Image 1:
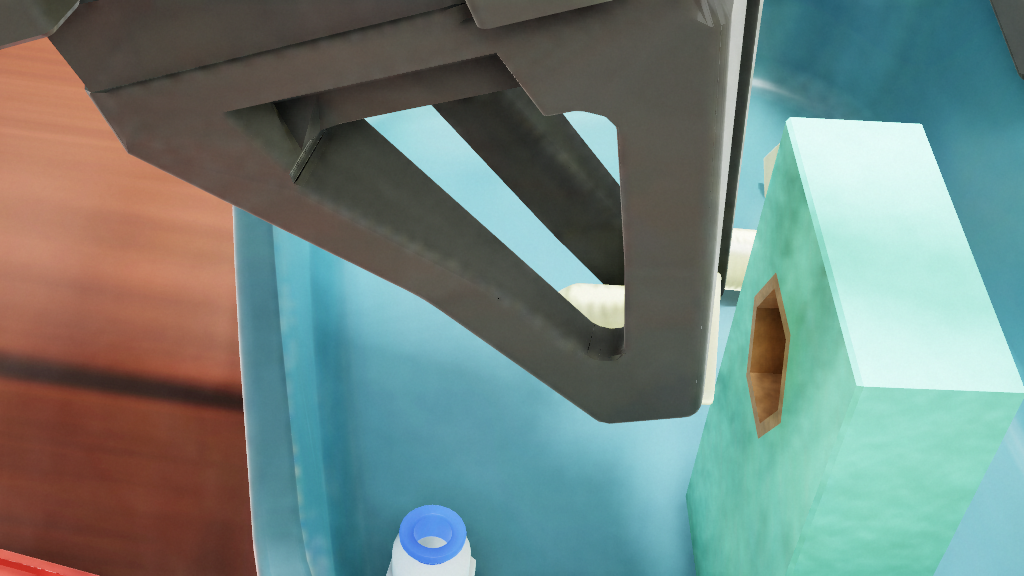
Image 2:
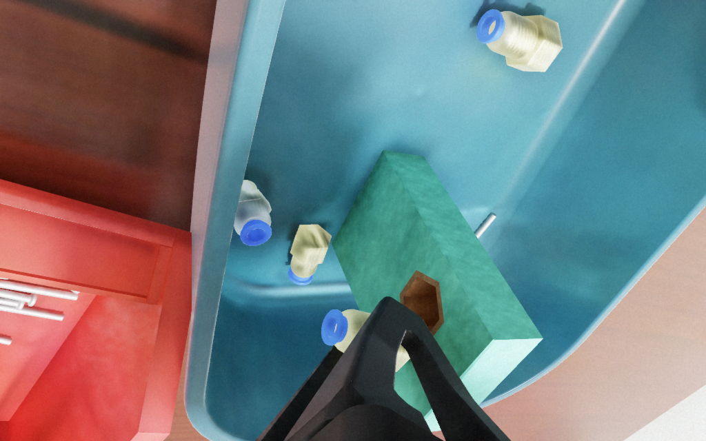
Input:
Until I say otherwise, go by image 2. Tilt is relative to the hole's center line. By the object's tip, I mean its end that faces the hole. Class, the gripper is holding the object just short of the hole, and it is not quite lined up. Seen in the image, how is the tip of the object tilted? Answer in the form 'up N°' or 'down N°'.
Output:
down 11°
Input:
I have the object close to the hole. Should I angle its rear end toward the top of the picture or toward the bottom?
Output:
Bottom
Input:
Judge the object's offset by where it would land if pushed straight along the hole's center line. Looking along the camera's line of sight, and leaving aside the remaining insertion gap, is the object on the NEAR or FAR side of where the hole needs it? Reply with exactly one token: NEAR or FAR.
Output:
NEAR
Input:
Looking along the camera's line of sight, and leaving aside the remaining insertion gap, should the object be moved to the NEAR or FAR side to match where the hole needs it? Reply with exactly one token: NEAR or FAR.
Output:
FAR
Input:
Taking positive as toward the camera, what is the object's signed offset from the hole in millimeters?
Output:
+1 mm
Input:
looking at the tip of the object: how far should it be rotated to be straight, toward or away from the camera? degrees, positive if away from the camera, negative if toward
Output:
-3°
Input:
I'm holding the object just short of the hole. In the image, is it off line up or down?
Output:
down
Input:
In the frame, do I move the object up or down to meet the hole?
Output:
up
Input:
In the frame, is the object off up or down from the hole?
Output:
down
